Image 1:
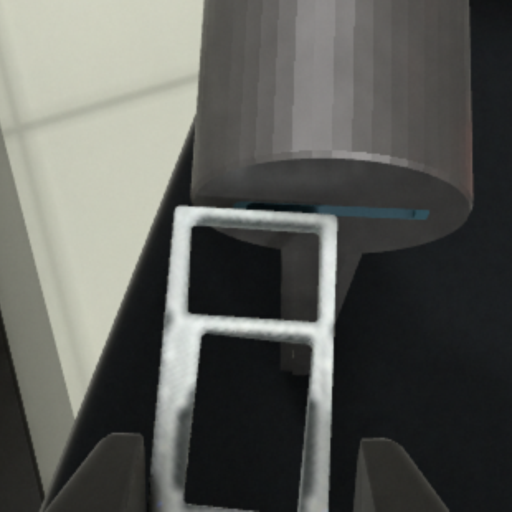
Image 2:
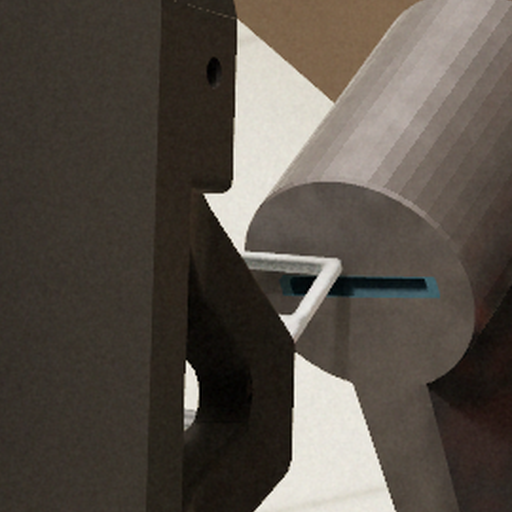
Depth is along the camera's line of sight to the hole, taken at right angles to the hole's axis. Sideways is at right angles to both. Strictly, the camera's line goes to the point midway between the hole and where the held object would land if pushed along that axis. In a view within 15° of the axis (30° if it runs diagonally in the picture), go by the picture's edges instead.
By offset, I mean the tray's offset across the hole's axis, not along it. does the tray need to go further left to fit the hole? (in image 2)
no
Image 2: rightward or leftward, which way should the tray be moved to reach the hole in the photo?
rightward
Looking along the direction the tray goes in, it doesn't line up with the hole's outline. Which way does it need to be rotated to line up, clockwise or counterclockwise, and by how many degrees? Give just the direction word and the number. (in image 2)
counterclockwise 5
